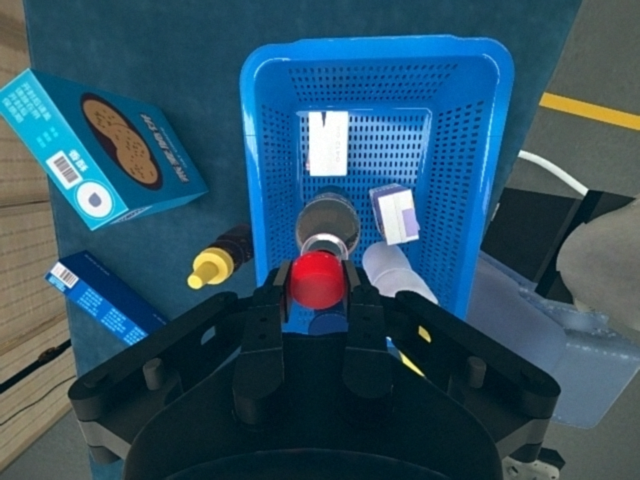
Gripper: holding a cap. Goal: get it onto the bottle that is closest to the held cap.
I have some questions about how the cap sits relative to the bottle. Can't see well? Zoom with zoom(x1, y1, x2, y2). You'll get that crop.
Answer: zoom(280, 230, 380, 330)
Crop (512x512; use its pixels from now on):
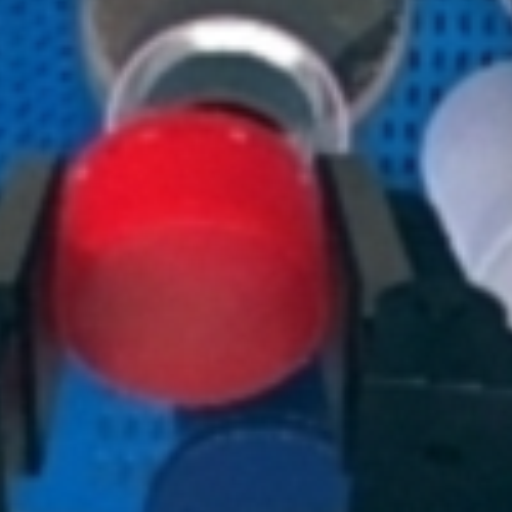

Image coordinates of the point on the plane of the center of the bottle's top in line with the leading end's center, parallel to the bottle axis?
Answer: (196,184)

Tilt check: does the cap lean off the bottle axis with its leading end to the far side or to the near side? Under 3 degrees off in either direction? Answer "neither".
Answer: near side

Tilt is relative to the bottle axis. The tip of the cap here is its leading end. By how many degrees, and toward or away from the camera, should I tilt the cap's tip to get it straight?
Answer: 14.3 degrees, away from the camera.

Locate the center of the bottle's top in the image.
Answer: (219,183)

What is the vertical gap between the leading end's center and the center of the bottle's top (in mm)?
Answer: 9.1

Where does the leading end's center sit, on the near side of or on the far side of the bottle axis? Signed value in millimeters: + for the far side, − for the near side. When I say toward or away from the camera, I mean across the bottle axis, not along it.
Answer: +0.6

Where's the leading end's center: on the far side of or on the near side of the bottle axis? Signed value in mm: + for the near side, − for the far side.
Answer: -0.6

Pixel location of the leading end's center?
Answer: (191,215)

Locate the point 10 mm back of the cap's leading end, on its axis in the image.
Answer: (191,273)
